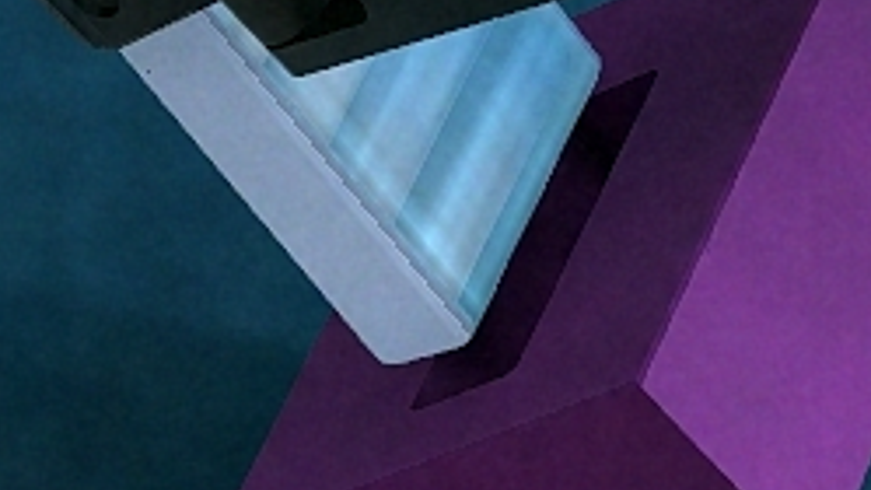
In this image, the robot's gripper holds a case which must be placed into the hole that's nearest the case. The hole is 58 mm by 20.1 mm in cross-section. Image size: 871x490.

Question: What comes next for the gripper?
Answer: Swing the case's tail end 4.5° left and 4.7° farther from the camera, pivoting on its leading end. Shift the case 1.7 mm right and 1.6 mm closer to the camera. Then slide it straight in.
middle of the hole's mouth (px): (536, 237)
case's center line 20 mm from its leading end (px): (412, 108)
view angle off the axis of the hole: 67.7°
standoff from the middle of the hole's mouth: 5.1 mm
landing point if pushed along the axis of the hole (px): (523, 243)
